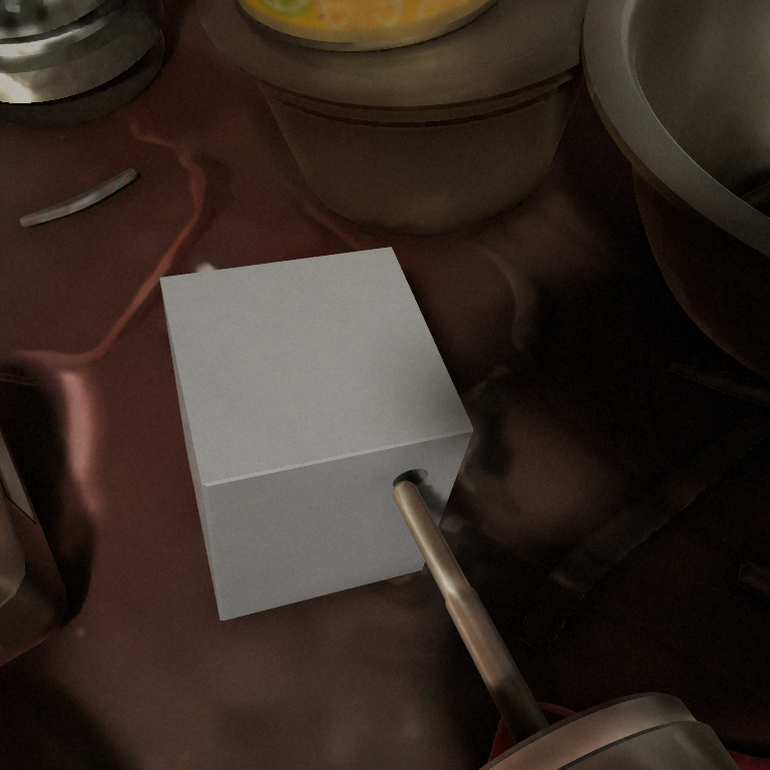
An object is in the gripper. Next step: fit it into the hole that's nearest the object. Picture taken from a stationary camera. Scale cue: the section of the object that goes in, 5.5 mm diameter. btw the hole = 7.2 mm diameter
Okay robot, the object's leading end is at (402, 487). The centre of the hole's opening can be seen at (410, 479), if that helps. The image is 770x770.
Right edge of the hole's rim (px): (427, 472)
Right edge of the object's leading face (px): (413, 481)

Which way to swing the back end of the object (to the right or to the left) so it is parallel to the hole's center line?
Left

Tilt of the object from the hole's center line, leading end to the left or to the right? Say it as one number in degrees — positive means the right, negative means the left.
-6.4
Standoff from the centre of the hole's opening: 4.3 mm
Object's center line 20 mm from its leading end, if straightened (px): (438, 586)

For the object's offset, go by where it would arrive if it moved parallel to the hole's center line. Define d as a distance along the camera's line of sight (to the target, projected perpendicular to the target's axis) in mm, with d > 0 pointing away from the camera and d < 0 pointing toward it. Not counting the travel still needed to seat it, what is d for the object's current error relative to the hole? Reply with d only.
-6.5

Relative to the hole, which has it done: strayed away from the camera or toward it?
toward

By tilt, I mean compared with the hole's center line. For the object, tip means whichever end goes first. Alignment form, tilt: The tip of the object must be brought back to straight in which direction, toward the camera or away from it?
The tip must be brought back 8.1° toward the camera.

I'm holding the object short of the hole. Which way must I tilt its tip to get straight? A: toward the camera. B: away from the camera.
A
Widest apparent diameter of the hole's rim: 37 px
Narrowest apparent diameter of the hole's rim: 17 px
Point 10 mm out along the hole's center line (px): (427, 523)
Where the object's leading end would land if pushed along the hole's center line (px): (395, 468)
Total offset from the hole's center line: 6.8 mm
